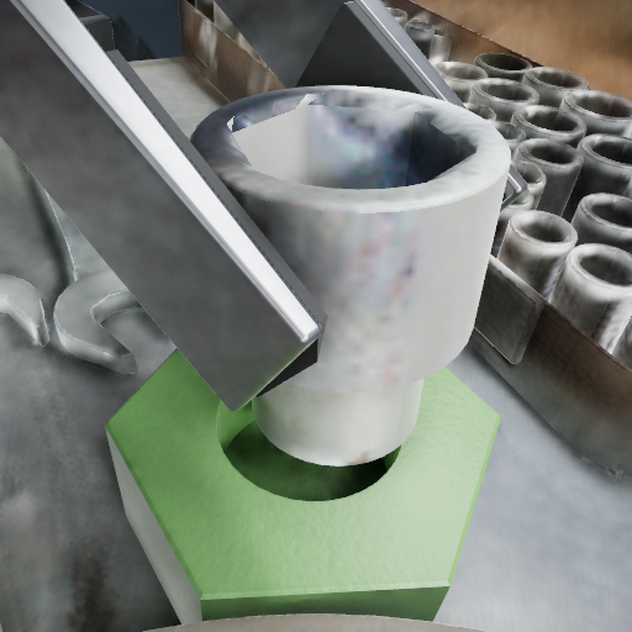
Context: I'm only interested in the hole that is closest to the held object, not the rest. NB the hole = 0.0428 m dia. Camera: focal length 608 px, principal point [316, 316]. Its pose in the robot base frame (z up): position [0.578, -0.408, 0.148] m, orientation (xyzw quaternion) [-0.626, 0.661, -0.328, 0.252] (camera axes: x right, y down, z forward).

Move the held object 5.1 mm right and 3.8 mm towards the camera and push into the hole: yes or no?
No. That move goes the wrong way. Tilt the held object's tail end 4° right and 3° towards the camera, pivoting on its lower end. Shift the held object 5.1 mm left and 3.8 mm towards the camera. Then slide it straight in.
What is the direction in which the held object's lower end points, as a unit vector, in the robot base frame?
[-0.07, -0.05, -1.00]
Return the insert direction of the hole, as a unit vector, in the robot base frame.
[0.00, 0.00, -1.00]
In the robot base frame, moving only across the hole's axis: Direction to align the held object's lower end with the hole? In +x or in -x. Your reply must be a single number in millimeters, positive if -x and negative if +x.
2.8
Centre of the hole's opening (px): [310, 418]
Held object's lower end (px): [334, 402]
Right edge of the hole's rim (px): [403, 431]
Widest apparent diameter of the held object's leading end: 166 px
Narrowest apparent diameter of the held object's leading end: 119 px
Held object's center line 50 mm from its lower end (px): [345, 208]
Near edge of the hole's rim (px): [298, 500]
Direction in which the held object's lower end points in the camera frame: [-0.02, 0.79, 0.61]
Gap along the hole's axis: 2.3 mm
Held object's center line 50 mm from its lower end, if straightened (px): [362, 217]
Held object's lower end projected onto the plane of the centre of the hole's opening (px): [333, 408]
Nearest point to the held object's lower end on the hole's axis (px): [311, 411]
